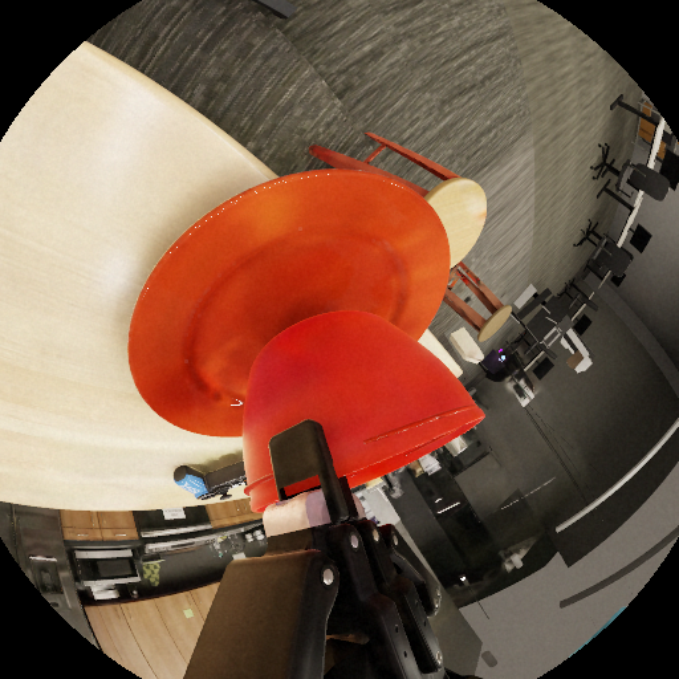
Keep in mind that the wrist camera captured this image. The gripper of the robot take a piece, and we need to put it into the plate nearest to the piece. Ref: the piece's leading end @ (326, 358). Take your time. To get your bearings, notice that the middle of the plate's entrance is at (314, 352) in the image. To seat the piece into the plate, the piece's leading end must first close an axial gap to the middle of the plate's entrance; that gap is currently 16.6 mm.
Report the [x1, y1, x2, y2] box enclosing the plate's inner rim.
[137, 183, 443, 436]
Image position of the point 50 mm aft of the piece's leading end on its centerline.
(353, 426)
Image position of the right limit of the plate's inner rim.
(444, 276)
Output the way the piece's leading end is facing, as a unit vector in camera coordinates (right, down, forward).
[-0.34, -0.77, 0.53]
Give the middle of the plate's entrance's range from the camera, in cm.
20.2 cm
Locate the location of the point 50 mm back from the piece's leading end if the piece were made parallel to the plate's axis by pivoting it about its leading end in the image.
(364, 420)
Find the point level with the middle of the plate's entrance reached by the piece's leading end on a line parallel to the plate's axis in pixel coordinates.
(315, 341)
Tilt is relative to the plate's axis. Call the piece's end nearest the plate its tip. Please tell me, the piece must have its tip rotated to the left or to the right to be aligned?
To the left.
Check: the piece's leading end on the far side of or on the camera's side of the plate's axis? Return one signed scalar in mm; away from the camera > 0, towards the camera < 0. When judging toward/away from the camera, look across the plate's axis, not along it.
-12.6
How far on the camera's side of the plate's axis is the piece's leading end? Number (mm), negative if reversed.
+12.6
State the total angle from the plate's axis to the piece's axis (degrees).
8 deg
